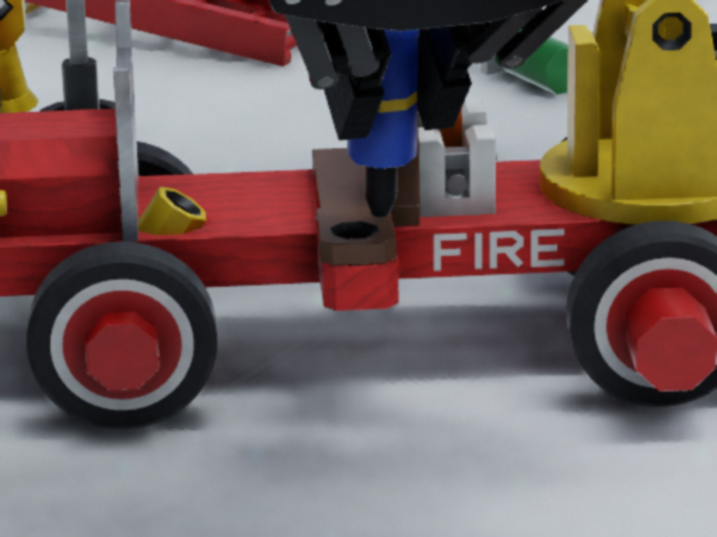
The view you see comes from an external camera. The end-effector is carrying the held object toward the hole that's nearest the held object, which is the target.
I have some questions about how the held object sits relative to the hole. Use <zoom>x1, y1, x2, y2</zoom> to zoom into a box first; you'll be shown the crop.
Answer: <zoom>280, 100, 470, 290</zoom>
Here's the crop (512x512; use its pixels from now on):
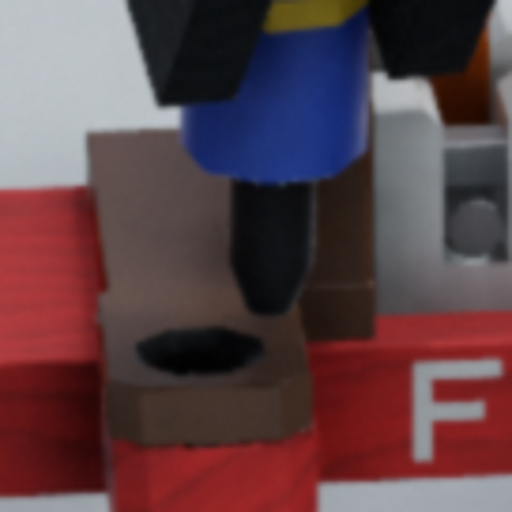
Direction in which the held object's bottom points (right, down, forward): [-0.02, 0.90, 0.43]
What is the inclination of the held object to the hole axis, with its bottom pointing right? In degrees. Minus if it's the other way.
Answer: -2
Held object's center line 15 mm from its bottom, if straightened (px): x=266, y=156
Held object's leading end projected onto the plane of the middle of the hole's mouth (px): x=270, y=352
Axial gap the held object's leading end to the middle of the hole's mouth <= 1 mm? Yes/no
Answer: No
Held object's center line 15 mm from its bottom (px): x=272, y=159
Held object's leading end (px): x=269, y=308
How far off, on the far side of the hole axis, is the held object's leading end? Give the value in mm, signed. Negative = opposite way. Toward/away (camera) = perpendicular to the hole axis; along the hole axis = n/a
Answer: -1
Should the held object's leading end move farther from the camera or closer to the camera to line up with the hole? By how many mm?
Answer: 1 mm farther
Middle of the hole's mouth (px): x=200, y=351
